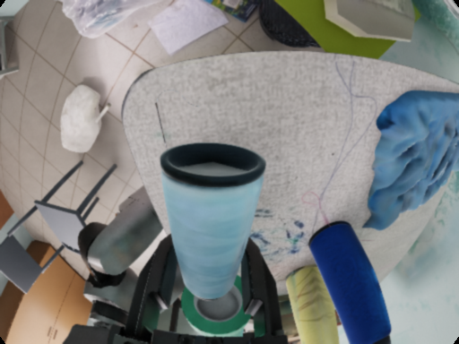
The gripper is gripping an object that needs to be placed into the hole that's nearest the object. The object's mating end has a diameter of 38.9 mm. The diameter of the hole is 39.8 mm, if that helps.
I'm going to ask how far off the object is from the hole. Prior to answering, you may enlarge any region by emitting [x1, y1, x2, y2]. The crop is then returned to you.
[90, 114, 320, 344]
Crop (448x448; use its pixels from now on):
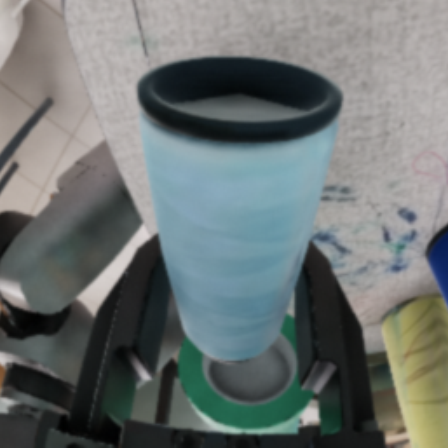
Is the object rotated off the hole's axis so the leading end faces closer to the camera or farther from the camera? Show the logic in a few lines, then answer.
If it were straight, the object would be seen about 24° from end-on
It's seen about 33° from end-on
Its rear end leans 33 - 24 = 9° farther from the camera, so its leading end points closer to the camera
Answer: closer
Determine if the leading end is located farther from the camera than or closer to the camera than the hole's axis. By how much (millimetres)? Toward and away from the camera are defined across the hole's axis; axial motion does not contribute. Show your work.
Leading end at [231, 336], hole at [249, 362]
Gap along the axis ≈ 23.8 mm
Pushed straight in, it lands at [233, 355]
Its miss has a component of 6.7 px farther from the camera
Scale that way ≈ 1.92 px/mm
Offset = 6.7 / 1.92 = 3.5 mm
Answer: 3.5 mm farther
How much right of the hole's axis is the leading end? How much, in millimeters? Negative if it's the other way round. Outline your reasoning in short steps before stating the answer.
Leading end at [231, 336], hole at [249, 362]
Gap along the axis ≈ 23.8 mm
Pushed straight in, it lands at [233, 355]
Its miss has a component of 16.4 px left
Scale that way ≈ 2.19 px/mm
Offset = 16.4 / 2.19 = 7.5 mm
Answer: -7.5
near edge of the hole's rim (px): [251, 402]
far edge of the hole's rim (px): [248, 325]
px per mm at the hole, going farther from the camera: 1.9
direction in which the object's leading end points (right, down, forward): [-0.08, 0.92, 0.39]
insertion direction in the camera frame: [-0.05, 0.85, 0.53]
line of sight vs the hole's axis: 20°
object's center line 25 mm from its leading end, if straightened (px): [229, 308]
